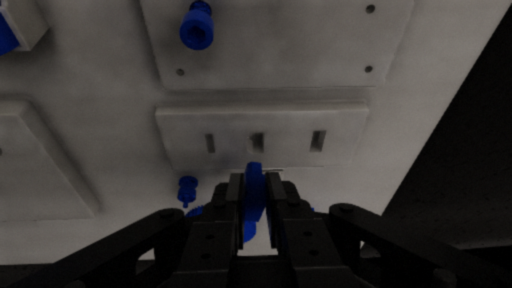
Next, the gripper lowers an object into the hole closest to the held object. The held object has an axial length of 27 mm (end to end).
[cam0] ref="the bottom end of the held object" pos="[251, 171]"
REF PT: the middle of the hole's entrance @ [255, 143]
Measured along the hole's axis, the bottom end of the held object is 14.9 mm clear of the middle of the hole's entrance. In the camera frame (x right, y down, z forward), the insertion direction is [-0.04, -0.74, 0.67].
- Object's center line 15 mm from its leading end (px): [252, 191]
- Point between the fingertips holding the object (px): [255, 195]
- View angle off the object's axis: 48 deg
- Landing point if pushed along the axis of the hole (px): [250, 152]
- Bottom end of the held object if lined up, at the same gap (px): [256, 163]
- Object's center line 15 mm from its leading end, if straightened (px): [252, 193]

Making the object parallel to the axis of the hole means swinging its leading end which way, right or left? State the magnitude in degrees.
0 deg

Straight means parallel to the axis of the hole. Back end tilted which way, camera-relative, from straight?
Toward the camera.

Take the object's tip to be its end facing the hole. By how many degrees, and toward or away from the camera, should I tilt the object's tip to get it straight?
5 degrees, toward the camera.

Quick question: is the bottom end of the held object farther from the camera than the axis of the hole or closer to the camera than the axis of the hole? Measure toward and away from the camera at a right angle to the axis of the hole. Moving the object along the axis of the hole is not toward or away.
Farther
